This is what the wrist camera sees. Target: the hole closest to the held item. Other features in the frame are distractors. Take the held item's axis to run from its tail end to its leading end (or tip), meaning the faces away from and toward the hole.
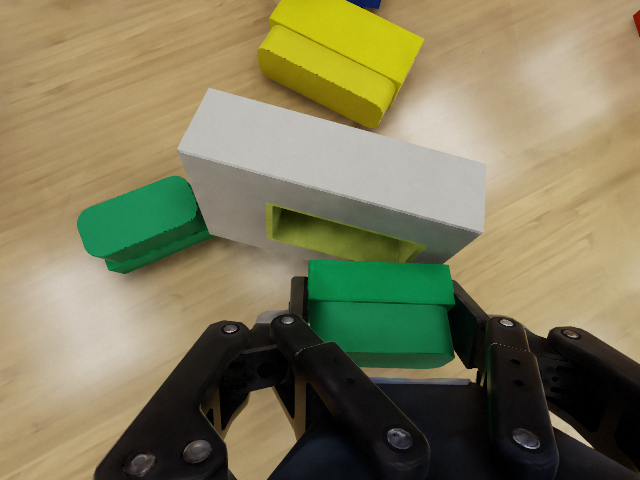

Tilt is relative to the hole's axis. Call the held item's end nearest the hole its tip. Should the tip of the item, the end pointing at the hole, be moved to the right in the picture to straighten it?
Yes
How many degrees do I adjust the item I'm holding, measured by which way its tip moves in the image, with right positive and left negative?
12°
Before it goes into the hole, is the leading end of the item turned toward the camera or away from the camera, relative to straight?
away
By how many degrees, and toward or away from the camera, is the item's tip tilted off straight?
6 degrees, away from the camera.
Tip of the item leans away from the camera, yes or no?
Yes
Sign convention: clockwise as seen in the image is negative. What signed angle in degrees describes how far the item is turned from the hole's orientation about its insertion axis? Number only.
6
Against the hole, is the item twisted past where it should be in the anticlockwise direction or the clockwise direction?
anticlockwise
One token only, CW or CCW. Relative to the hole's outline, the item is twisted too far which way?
CCW
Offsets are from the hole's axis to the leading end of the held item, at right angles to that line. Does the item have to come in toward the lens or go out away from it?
in
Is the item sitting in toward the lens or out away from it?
out
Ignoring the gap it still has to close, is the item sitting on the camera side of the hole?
No
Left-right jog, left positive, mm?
19.3 mm
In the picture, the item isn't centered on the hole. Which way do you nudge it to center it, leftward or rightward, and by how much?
Leftward, 19.3 mm
